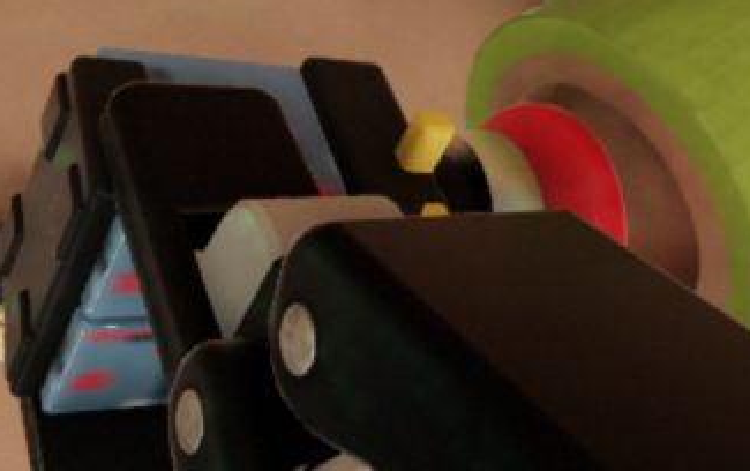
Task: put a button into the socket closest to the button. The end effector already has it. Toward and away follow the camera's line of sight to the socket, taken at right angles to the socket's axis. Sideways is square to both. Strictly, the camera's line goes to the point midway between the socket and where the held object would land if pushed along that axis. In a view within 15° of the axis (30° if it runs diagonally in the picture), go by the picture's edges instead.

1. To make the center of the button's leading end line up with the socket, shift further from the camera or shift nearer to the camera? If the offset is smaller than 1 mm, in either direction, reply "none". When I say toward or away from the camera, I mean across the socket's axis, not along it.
none
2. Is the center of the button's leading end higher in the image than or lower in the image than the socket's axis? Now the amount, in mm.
0.3 mm higher
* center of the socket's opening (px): (594, 203)
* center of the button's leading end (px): (553, 228)
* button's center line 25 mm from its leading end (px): (426, 227)
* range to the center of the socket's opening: 18.3 cm
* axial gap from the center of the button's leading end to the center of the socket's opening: 9.3 mm
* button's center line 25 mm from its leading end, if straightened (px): (436, 306)
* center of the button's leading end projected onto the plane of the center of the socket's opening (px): (592, 203)
